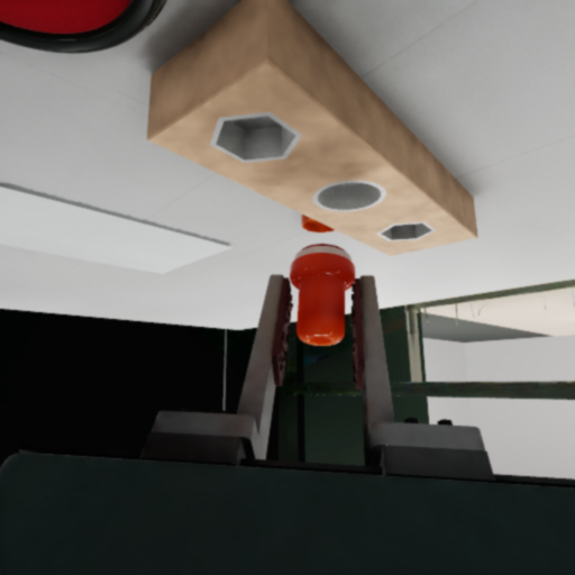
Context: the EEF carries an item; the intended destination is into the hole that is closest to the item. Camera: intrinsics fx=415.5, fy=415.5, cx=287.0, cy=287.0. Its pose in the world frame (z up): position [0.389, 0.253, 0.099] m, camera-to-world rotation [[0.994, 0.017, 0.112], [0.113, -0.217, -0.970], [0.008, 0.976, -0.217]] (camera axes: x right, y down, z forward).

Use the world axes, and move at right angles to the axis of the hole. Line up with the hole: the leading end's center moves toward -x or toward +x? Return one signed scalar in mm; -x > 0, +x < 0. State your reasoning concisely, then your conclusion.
Move to the right ≈ 11.5 mm, along [0.97, 0.24, 0.00]
Move further from the camera ≈ 3.3 mm, along [0.24, -0.97, 0.00]
x: 11.5 × 0.97 + 3.3 × 0.24 = 11.9 mm
Answer: -11.9
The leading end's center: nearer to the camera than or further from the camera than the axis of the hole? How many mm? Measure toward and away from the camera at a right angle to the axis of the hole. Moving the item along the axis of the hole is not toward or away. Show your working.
Leading end at [322, 256], hole at [348, 197]
Gap along the axis ≈ 26.6 mm
Pushed straight in, it lands at [321, 195]
Its miss has a component of 3.4 px nearer to the camera
Scale that way ≈ 1.02 px/mm
Offset = 3.4 / 1.02 = 3.3 mm
Answer: 3.3 mm nearer
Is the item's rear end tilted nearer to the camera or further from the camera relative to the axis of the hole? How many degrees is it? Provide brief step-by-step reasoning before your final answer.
If it were straight, the item would be seen about 73° from end-on
It's seen about 61° from end-on
Its rear end leans 73 - 61 = 12° nearer to the camera, so its leading end points further from the camera
Answer: 12 degrees nearer
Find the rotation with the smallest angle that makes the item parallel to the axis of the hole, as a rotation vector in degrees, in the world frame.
[12, 5, 0]
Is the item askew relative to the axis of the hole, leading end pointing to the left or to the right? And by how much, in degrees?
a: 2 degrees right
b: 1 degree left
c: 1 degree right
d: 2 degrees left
a
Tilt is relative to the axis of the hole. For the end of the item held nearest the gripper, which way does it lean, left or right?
left
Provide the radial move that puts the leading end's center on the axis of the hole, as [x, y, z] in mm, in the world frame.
[11.9, -0.5, 0.0]
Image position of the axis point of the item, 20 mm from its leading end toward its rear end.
[321, 302]
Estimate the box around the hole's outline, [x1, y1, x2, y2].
[317, 182, 380, 209]
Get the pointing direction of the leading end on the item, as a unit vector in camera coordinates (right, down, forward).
[0.06, -0.90, 0.42]
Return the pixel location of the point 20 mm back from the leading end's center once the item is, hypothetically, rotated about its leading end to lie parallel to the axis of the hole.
[324, 305]
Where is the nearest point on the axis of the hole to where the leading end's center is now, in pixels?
[351, 257]
